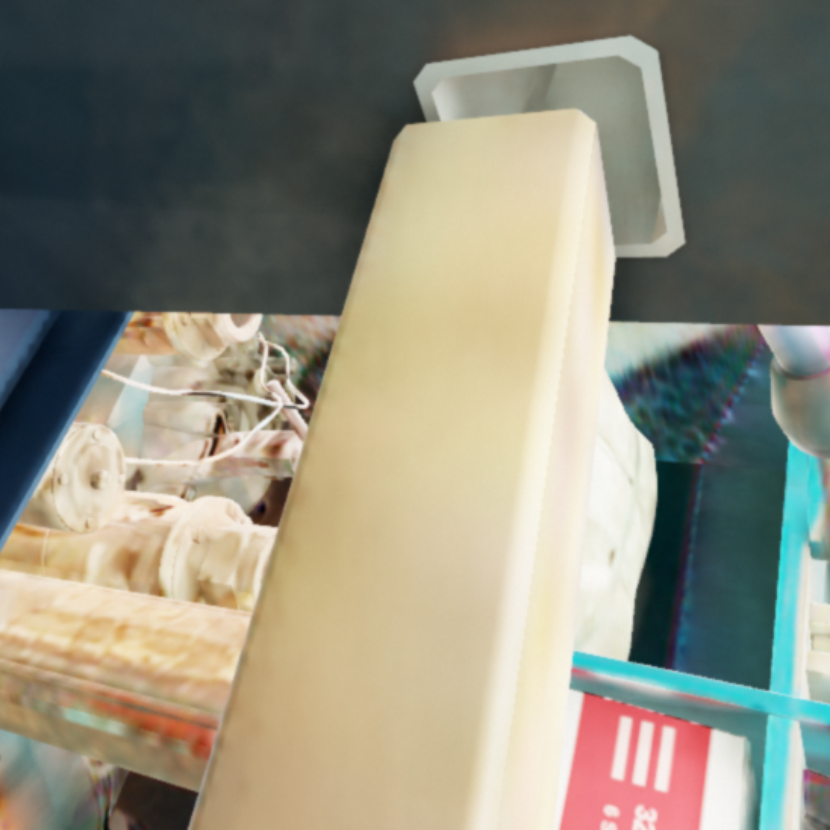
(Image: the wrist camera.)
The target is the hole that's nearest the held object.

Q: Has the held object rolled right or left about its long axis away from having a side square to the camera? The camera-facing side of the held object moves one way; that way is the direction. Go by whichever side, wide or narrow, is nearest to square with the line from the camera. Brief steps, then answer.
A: Across its leading end, its midline runs from (419, 192) to (608, 181)
Square to the camera, that would run from (417, 174) to (606, 201)
So it's rolled about 17° left
Answer: Left

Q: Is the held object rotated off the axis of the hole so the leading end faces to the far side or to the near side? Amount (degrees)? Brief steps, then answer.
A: If it were straight, the held object would be seen about 43° from end-on
It's seen about 46° from end-on
Its rear end leans 46 - 43 = 3° to the far side, so its leading end points to the near side
Answer: Near side, 3°

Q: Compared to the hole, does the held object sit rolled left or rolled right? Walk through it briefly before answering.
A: Across its leading end, its midline runs from (419, 192) to (608, 181)
Matched to the hole, that would run from (420, 196) to (607, 177)
So it's rolled about 3° right
Answer: Right

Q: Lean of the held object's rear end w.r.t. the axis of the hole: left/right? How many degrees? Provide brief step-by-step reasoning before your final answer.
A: Leading end at (509, 187)
30 mm back along its center line: (432, 570)
If it were straight, that would be at (389, 546)
The difference has a component of 49.3 px right
At about 18.68 px/mm, that's 49.3 / 18.68 = 2.6 mm
Its rear end leans asin(2.6 / 30) = 5° that way, so its leading end points left
Answer: Right, 5°

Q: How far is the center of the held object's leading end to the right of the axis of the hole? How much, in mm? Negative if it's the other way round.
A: -2.2
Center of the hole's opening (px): (550, 162)
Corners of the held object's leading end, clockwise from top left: (393, 115), (595, 94), (618, 255), (441, 259)
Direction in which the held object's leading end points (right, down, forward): [0.32, -0.79, 0.53]
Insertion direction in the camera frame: [0.40, -0.74, 0.54]
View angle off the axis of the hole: 42°
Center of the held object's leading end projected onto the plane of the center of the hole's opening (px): (519, 154)
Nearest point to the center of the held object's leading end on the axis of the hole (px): (540, 196)
